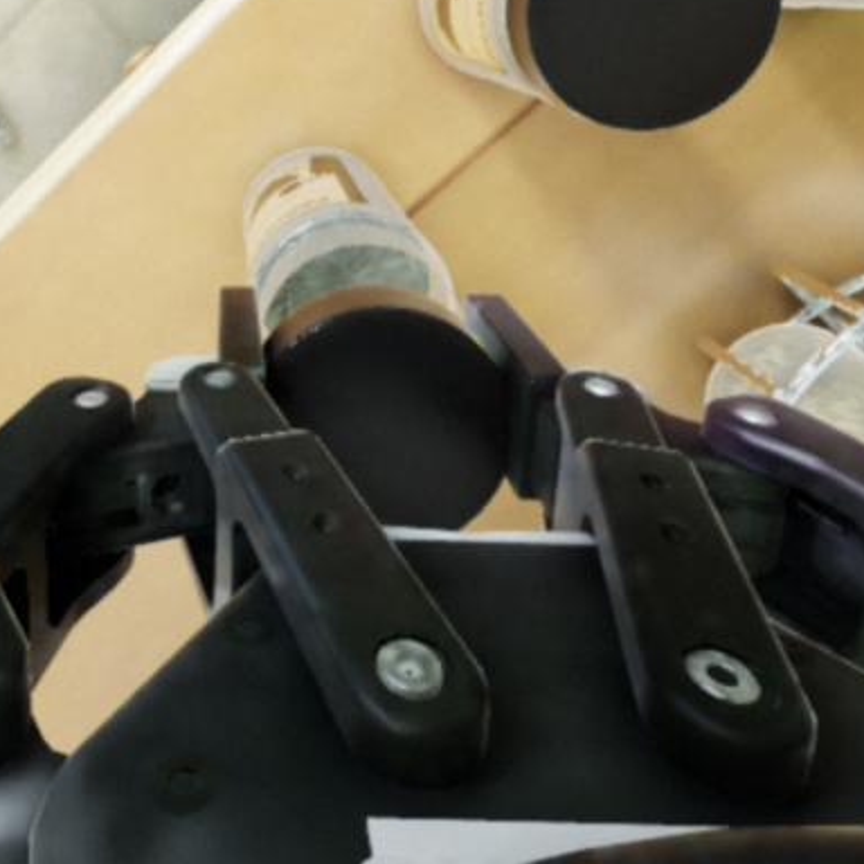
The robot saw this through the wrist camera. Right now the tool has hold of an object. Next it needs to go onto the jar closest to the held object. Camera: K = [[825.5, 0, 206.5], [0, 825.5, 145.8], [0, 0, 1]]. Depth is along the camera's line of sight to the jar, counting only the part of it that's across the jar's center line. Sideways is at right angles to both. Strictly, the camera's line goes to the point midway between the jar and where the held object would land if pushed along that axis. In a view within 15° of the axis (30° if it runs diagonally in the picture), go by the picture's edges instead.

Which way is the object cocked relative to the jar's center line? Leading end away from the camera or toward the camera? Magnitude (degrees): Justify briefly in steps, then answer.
Leading end at (369, 401)
10 mm back along its center line: (379, 428)
If it were straight, that would be at (379, 431)
The difference has a component of 2.3 px toward the camera
At about 5.41 px/mm, that's 2.3 / 5.41 = 0.4 mm
Its rear end leans asin(0.4 / 10) = 2° that way, so its leading end points away from the camera
Answer: Away, 2°
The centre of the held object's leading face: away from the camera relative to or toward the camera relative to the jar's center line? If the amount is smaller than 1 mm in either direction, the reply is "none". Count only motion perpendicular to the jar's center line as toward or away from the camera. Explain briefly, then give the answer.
Leading end at (369, 401), jar at (352, 313)
Gap along the axis ≈ 26.3 mm
Pushed straight on, it lands at (348, 340)
Its miss has a component of 24.1 px away from the camera
Scale that way ≈ 4.43 px/mm
Offset = 24.1 / 4.43 = 5.4 mm
Answer: Away
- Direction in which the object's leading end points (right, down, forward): [0.03, -0.15, 0.99]
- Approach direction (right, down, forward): [0.02, -0.19, 0.98]
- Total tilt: 2°
